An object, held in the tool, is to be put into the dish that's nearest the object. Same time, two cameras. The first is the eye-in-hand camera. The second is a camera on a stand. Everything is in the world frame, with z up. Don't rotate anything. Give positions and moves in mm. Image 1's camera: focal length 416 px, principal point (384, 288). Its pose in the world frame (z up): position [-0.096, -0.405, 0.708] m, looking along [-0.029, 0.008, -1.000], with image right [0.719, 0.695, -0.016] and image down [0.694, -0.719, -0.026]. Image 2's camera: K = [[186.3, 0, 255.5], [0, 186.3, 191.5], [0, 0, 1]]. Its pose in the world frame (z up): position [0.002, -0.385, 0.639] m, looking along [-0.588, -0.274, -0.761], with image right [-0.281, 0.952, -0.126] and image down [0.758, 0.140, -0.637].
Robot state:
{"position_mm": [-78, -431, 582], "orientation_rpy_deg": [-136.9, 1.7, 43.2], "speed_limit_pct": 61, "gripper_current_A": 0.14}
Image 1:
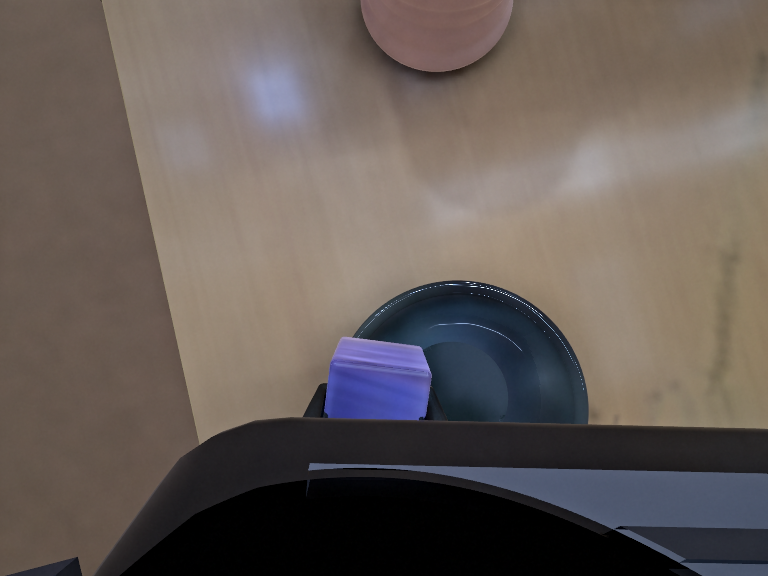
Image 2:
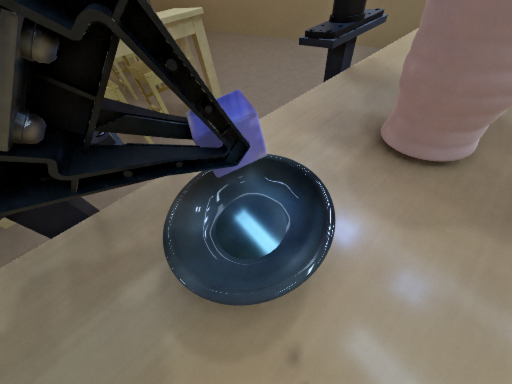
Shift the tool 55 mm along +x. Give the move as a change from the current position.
[55, 0, 0]

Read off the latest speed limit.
61%

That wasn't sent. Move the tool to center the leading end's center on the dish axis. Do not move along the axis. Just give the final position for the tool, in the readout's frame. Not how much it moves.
[-49, -418, 582]
